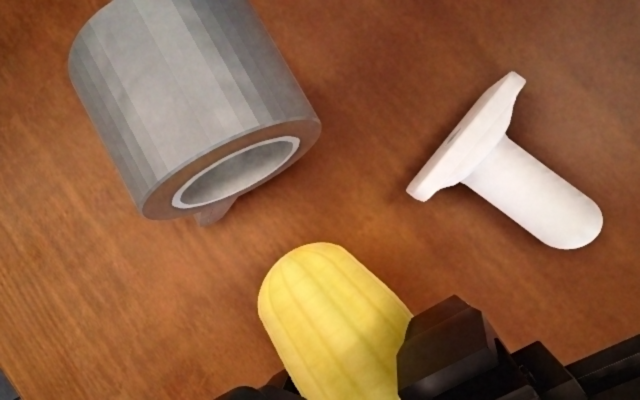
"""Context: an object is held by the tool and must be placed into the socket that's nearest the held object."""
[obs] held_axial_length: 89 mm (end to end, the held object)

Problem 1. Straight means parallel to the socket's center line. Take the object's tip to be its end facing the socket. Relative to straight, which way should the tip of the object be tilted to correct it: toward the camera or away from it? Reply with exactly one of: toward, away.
toward

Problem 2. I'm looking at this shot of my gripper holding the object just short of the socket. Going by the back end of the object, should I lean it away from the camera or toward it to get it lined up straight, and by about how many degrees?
Away from the camera, 3°

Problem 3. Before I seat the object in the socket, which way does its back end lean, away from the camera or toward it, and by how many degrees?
Toward the camera, by 3 degrees.

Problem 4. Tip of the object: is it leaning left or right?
Left.
